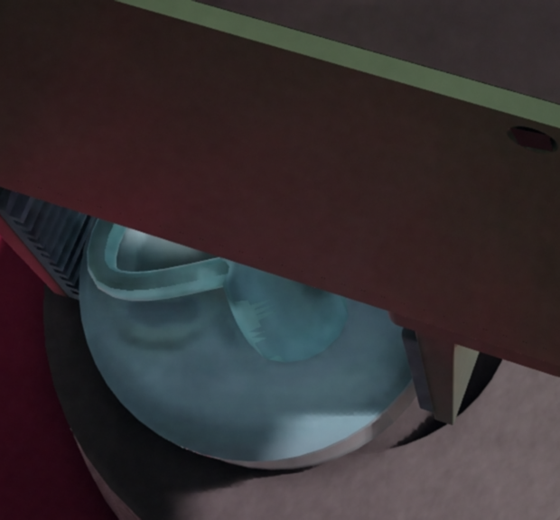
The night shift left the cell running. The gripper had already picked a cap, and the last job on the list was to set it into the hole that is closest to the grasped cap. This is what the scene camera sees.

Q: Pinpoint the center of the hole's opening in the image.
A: (347, 291)

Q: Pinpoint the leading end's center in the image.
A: (281, 304)

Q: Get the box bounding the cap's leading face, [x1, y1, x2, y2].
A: [119, 146, 448, 470]

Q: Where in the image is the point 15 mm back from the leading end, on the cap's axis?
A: (267, 284)

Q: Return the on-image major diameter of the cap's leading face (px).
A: 334

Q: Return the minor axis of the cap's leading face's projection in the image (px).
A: 317

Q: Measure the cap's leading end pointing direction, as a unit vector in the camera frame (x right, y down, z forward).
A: [0.15, 0.26, 0.95]

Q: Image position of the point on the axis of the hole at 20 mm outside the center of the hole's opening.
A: (349, 251)

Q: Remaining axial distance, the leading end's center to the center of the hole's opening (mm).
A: 8 mm

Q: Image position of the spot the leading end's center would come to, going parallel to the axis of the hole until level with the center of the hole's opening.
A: (282, 319)

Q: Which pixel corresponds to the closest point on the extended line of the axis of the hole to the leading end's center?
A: (348, 276)

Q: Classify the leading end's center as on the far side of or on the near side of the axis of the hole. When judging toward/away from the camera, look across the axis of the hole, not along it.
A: near side

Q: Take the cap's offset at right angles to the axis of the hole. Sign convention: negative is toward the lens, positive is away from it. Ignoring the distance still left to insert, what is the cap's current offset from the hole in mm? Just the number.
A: -6

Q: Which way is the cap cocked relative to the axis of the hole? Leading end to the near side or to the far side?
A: far side

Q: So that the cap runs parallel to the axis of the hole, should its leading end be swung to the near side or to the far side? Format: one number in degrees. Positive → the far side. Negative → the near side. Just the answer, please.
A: -8

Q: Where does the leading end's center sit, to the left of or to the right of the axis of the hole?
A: left

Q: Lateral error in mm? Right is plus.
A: -13 mm

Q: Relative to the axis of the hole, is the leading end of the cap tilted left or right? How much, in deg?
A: 9° right

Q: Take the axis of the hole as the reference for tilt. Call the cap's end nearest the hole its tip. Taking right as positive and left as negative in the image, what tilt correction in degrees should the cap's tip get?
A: -9°
